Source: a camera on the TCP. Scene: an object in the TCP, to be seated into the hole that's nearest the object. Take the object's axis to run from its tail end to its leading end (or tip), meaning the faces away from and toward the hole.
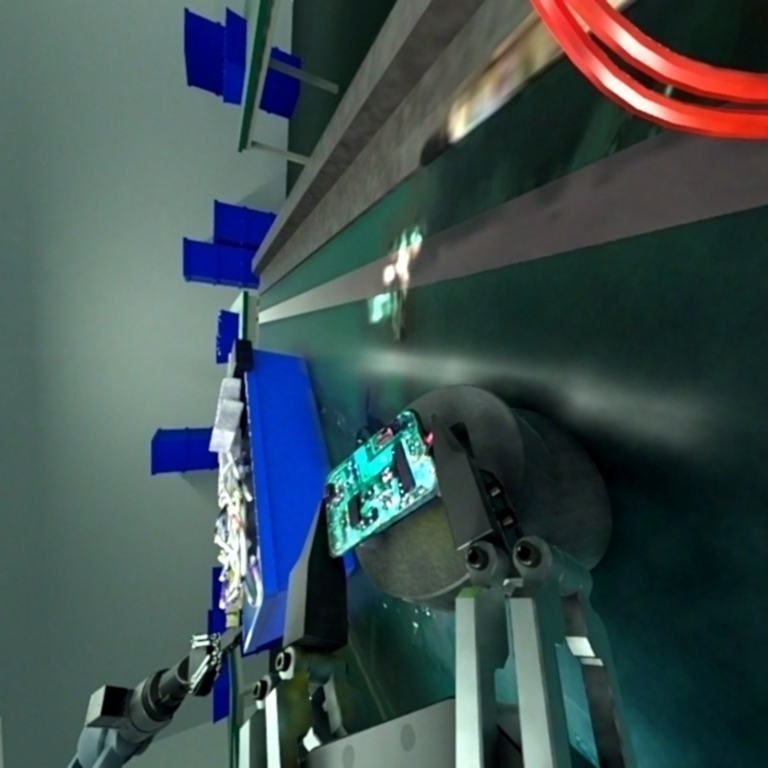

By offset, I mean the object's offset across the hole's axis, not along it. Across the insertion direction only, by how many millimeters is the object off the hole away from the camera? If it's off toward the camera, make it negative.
-1.9 mm
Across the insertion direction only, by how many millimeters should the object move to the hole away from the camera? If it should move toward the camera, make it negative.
+1.9 mm
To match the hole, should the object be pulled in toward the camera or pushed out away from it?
Pushed out
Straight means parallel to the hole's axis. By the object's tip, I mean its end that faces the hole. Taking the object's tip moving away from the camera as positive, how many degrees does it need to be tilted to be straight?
-6°
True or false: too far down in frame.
True
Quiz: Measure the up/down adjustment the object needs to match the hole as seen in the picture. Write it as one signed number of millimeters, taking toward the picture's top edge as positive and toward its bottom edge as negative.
+12.1 mm
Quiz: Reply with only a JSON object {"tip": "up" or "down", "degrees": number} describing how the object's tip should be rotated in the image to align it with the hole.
{"tip": "down", "degrees": 4}
